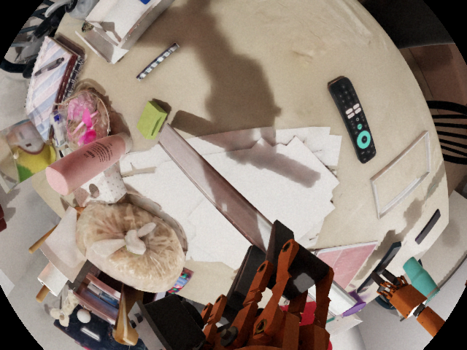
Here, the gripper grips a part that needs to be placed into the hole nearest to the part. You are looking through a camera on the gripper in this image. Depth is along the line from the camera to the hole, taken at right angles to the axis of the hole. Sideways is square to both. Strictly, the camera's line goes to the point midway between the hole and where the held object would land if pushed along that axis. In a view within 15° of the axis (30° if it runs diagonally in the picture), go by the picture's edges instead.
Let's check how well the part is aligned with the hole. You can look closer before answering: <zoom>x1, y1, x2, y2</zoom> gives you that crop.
<zoom>130, 90, 240, 200</zoom>
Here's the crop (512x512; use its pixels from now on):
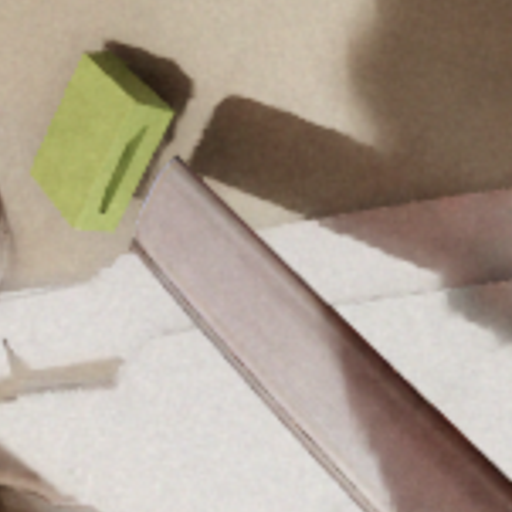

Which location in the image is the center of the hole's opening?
[120, 169]

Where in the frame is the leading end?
[150, 200]

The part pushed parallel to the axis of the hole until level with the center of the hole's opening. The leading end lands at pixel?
[105, 152]

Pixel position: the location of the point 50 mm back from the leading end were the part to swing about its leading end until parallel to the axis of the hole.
[246, 302]

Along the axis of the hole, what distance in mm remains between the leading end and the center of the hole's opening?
29.1 mm

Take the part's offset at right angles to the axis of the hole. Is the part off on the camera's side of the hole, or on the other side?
the camera's side

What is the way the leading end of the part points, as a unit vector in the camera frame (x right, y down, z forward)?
[-0.69, -0.64, 0.33]

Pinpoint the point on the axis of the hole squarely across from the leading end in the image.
[165, 217]
